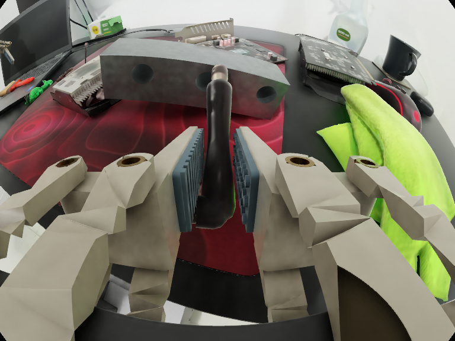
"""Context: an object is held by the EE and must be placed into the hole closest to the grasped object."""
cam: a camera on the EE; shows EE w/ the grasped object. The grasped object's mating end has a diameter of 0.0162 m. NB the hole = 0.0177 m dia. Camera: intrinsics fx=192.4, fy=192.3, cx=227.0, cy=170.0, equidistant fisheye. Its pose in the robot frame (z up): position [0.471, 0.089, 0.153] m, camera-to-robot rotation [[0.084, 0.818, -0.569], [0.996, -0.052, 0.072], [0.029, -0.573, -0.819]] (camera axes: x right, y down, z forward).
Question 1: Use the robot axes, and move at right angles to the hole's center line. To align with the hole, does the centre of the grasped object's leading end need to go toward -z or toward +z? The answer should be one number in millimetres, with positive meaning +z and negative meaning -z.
-12.1

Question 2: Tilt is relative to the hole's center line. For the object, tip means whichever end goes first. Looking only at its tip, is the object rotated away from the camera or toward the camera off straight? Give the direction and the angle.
Toward the camera, 8°

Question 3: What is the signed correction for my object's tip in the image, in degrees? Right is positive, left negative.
-5°

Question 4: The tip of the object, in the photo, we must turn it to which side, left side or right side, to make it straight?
left

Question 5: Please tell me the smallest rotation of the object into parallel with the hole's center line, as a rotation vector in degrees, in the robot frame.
[0, -8, 4]

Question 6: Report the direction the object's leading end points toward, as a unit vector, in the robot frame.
[-0.99, 0.07, 0.14]

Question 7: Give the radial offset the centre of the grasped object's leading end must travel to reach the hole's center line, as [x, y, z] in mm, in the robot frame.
[0.0, -9.6, -12.1]

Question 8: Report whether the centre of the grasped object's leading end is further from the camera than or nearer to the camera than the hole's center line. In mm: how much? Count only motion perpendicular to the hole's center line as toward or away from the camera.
nearer, 11.7 mm

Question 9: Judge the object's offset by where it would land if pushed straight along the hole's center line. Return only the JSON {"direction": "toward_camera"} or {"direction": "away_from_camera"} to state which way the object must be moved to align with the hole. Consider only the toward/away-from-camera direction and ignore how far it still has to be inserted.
{"direction": "away_from_camera"}

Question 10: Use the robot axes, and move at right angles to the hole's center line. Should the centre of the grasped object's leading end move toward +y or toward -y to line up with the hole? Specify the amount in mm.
-y, 9.6 mm
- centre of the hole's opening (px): (207, 82)
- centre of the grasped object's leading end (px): (219, 69)
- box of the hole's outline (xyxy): [195, 72, 218, 91]
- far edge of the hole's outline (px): (207, 91)
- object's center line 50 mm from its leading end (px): (217, 119)
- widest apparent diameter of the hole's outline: 23 px
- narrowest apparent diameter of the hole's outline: 20 px
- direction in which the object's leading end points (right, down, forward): [0.00, -0.89, 0.45]
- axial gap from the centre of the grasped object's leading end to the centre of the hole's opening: 2.7 mm
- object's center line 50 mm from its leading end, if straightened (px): (225, 109)
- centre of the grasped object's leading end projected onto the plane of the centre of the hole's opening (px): (219, 67)
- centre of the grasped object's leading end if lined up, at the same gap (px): (207, 83)
